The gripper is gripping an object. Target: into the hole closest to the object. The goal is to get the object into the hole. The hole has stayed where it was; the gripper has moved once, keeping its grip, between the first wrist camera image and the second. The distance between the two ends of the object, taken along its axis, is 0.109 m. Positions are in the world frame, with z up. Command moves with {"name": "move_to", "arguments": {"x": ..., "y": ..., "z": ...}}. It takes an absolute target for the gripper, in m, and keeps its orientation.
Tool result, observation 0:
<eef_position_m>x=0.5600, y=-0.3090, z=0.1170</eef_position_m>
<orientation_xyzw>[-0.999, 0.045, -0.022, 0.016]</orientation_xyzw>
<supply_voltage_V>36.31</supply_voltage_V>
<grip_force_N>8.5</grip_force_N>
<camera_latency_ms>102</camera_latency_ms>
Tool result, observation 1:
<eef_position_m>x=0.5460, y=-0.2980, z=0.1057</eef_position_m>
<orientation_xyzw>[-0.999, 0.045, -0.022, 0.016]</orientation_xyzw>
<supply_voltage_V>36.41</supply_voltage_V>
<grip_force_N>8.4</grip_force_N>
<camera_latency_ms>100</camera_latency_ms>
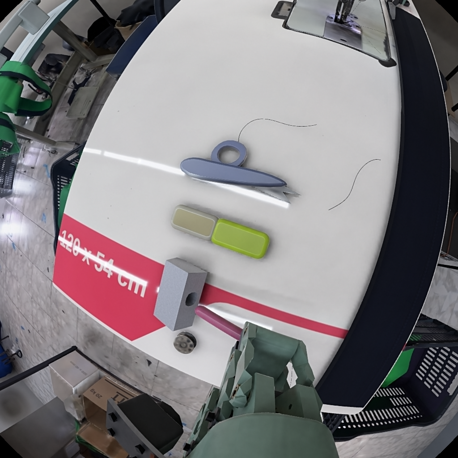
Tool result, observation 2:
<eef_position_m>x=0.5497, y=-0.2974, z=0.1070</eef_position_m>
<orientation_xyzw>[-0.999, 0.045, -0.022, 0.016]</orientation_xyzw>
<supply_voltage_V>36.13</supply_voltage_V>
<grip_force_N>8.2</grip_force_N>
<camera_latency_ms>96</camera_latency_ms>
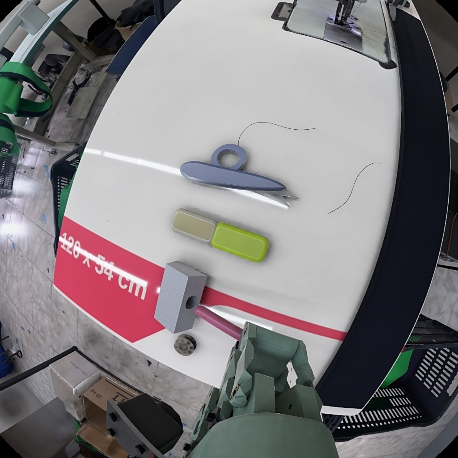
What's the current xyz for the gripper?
x=0.5497, y=-0.2974, z=0.1070
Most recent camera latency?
96 ms
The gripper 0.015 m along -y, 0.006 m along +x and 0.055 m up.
{"name": "move_to", "arguments": {"x": 0.5557, "y": -0.3124, "z": 0.1620}}
